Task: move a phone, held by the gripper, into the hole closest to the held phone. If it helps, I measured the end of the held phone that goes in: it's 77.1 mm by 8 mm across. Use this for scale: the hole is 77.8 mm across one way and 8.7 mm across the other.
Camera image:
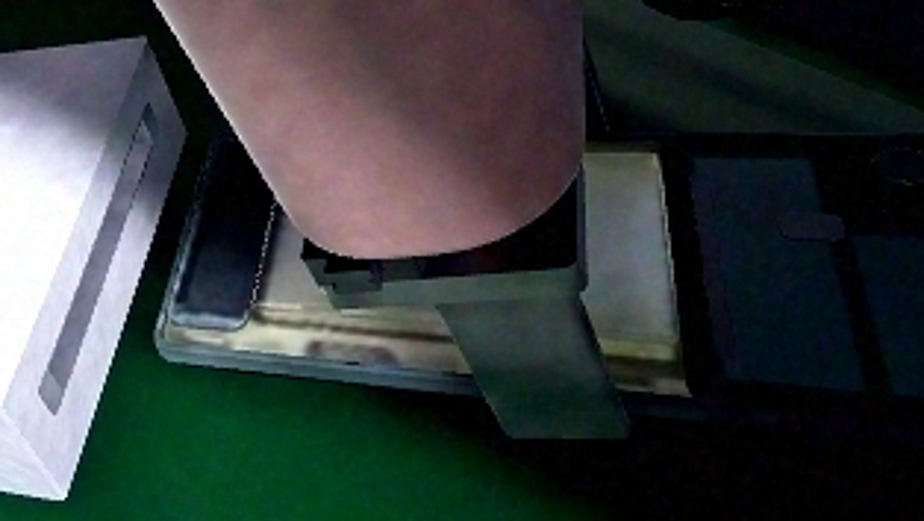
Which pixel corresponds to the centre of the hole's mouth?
(106, 243)
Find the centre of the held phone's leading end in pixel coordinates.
(185, 237)
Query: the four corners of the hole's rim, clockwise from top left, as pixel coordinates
(142, 118), (153, 141), (63, 392), (47, 369)
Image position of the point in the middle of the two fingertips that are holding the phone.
(563, 265)
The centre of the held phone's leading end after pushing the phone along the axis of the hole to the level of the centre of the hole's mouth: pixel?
(172, 237)
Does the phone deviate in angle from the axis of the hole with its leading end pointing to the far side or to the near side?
near side
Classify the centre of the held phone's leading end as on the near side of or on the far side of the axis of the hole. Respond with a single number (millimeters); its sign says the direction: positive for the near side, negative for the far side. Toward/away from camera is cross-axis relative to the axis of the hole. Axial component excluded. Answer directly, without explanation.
-40.7
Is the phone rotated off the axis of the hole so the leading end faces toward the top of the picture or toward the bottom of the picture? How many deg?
3 degrees up
